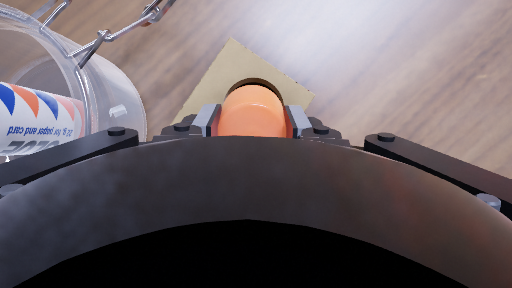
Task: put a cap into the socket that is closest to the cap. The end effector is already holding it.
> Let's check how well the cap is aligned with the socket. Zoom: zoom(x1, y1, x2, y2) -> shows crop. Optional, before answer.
zoom(170, 50, 310, 190)
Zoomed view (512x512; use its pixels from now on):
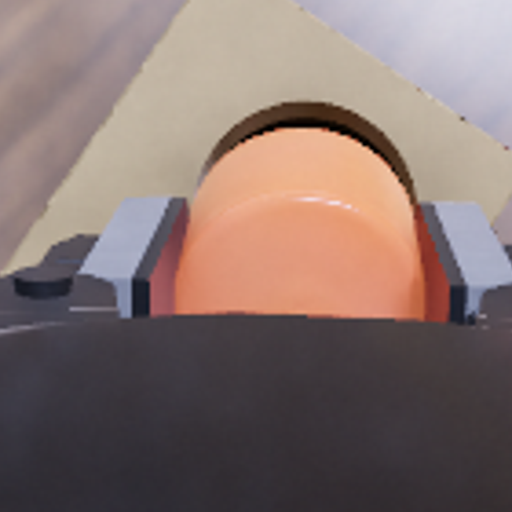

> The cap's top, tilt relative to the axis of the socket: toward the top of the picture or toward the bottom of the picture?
down

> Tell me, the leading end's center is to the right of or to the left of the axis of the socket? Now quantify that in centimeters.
0.04 cm left

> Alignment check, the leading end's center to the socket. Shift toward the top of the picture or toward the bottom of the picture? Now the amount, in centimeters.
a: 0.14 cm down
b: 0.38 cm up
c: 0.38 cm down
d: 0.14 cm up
b

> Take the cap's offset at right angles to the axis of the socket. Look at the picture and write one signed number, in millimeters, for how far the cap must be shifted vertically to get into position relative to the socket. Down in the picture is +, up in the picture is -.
-3.8 mm

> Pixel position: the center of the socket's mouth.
(305, 213)

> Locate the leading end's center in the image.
(301, 239)

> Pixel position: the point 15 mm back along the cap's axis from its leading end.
(300, 282)

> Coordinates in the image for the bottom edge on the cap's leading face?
(301, 344)

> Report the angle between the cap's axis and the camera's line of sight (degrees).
19

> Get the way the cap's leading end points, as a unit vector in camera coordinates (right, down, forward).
[0.00, -0.39, 0.92]

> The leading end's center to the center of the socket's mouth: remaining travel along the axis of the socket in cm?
Hard to tell when looking along the axis: probably 0.20 to 2.10 cm. A side view would help.

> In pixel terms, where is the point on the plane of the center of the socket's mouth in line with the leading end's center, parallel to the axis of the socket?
(301, 243)

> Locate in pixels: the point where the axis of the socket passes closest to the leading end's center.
(305, 207)
